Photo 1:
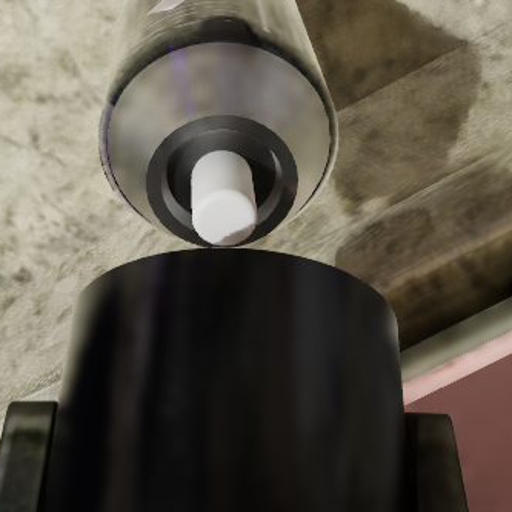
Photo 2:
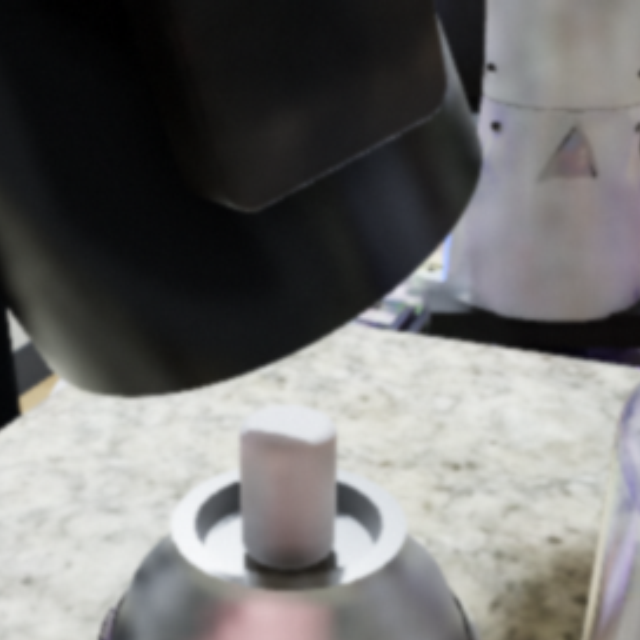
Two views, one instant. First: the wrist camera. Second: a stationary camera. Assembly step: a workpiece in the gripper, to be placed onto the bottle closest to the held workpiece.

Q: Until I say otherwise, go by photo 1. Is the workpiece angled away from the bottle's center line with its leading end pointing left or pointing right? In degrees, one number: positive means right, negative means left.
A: 6
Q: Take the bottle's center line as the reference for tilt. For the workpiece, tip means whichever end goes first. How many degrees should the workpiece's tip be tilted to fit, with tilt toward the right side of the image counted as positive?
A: -6°
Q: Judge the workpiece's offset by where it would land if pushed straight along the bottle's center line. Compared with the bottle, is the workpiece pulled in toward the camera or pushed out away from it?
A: Pushed out
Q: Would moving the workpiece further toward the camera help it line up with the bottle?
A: Yes
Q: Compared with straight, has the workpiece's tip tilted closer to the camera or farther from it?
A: Closer to the camera.
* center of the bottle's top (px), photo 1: (225, 221)
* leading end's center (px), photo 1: (233, 330)
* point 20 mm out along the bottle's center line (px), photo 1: (230, 285)
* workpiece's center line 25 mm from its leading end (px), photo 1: (228, 490)
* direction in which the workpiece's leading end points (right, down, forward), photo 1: [0.04, -0.79, 0.62]
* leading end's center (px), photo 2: (249, 233)
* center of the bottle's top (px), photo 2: (288, 422)
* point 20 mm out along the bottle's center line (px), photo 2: (287, 265)
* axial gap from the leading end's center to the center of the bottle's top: 24.9 mm
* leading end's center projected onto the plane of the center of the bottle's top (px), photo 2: (253, 436)
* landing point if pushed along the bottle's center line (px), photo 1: (226, 245)
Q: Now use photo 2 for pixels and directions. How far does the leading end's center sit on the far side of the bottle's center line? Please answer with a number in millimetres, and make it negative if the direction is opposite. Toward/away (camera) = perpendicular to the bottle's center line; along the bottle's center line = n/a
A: -3.4
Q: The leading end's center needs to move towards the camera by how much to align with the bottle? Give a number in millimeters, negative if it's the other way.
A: -3.4
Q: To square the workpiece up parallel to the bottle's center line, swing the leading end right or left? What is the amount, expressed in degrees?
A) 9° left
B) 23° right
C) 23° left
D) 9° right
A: C
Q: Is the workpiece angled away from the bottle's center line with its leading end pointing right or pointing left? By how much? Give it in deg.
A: right, 23°
